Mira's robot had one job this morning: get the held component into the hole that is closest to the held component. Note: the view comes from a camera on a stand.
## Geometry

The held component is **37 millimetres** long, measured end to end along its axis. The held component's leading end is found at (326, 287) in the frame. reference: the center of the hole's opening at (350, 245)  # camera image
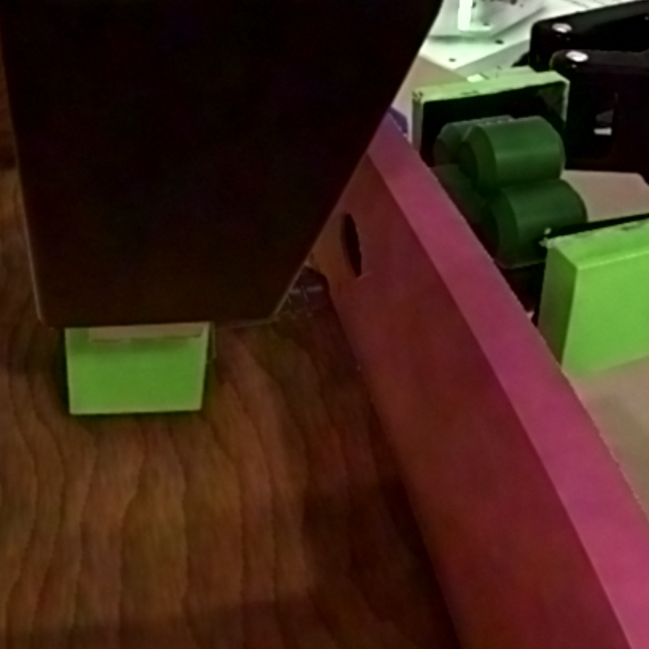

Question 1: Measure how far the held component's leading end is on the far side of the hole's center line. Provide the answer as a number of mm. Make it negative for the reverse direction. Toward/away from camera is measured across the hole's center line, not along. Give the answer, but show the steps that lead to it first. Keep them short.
Leading end at (326, 287), hole at (350, 245)
Gap along the axis ≈ 4.3 mm
Pushed straight in, it lands at (348, 284)
Its miss has a component of 8.6 px away from the camera
Scale that way ≈ 1.24 px/mm
Offset = 8.6 / 1.24 = 6.9 mm
Final answer: 6.9

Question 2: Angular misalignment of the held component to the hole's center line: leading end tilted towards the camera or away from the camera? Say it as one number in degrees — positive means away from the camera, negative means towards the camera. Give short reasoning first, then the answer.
If it were straight, the held component would be seen about 79° from end-on
It's seen about 75° from end-on
Its rear end leans 79 - 75 = 4° towards the camera, so its leading end points away from the camera
Final answer: 4

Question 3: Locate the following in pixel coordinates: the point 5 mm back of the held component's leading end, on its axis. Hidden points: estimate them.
(300, 291)

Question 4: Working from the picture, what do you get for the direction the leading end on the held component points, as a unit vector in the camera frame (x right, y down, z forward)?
[0.99, -0.12, 0.05]

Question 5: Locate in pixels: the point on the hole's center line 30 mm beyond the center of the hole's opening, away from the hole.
(186, 272)

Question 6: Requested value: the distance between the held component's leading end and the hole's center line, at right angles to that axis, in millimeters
9.9 mm
